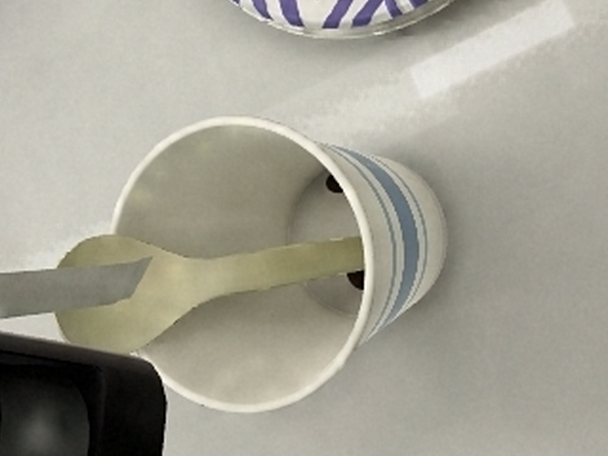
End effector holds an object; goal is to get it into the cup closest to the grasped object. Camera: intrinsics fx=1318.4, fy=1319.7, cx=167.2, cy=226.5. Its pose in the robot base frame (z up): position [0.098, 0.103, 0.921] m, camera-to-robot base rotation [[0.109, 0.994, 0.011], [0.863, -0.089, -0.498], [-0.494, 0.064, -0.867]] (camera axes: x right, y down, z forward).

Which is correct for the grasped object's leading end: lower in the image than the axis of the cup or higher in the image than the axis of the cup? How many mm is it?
Higher, 1.5 mm

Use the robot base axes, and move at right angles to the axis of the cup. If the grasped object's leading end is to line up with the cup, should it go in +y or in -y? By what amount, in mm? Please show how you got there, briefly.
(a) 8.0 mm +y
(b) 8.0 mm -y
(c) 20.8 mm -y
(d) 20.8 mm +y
Move down in the image ≈ 1.5 mm, along [1.00, 0.10, 0.00]
Move away from the camera ≈ 8.2 mm, along [0.10, -1.00, 0.00]
y: 1.5 × 0.1 + 8.2 × -1.0 = -8.0 mm
=> b

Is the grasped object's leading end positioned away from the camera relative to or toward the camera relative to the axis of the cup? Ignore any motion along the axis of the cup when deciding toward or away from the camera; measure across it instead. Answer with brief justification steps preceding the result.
Leading end at [141, 277], cup at [232, 265]
Gap along the axis ≈ 66.0 mm
Pushed straight in, it lands at [256, 255]
Its miss has a component of 24.6 px toward the camera
Scale that way ≈ 3.02 px/mm
Offset = 24.6 / 3.02 = 8.1 mm
=> Toward

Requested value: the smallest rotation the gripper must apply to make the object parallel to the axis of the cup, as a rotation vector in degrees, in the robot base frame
[0, 3, 0]

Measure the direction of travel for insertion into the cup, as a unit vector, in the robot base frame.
[0.00, 0.00, -1.00]
